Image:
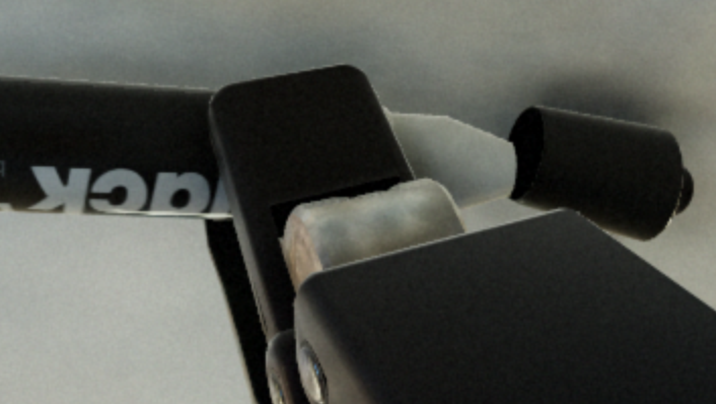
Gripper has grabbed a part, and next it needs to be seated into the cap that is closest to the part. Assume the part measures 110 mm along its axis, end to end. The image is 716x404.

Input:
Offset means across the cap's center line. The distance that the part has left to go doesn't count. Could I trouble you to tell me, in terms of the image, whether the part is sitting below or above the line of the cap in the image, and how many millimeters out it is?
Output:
Below, 3 mm
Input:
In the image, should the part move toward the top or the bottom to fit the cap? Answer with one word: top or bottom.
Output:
top
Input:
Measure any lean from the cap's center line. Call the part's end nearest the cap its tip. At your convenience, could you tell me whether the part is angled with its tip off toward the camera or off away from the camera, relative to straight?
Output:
Toward
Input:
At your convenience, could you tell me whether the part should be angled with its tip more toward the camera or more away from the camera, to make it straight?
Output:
Away
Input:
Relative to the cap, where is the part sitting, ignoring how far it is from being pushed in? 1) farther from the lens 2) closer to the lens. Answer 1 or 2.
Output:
2
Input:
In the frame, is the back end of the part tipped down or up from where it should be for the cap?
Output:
down
